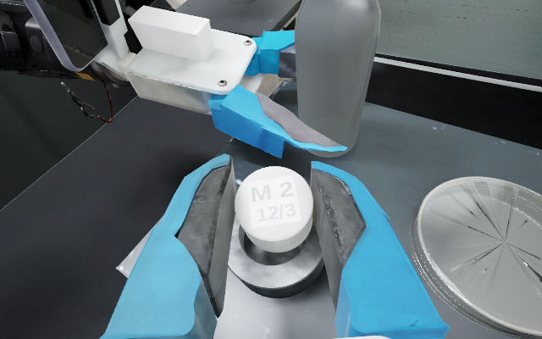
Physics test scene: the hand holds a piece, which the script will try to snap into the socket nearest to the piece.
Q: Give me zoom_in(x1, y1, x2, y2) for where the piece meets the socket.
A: zoom_in(210, 160, 360, 310)
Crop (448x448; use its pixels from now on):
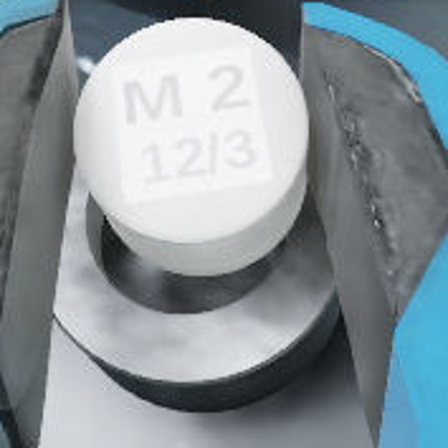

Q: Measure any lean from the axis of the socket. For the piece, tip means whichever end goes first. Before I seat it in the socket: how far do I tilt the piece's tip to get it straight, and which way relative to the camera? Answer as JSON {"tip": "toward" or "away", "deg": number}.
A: {"tip": "toward", "deg": 9}

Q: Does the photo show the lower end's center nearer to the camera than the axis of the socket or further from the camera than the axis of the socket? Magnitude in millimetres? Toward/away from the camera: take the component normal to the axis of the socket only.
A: further, 2 mm

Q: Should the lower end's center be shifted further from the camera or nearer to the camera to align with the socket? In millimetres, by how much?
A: nearer, 2 mm

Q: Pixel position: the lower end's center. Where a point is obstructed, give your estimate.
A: (201, 167)

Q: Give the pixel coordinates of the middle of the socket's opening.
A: (186, 207)

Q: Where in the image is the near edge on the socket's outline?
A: (215, 310)

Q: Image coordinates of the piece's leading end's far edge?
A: (174, 75)

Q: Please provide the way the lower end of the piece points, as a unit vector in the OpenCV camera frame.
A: [0.10, 0.45, 0.89]

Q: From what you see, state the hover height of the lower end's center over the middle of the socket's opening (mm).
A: 13 mm

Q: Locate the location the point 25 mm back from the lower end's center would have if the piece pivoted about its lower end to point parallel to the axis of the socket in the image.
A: (185, 104)

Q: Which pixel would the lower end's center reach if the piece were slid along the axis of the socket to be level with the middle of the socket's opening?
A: (208, 193)
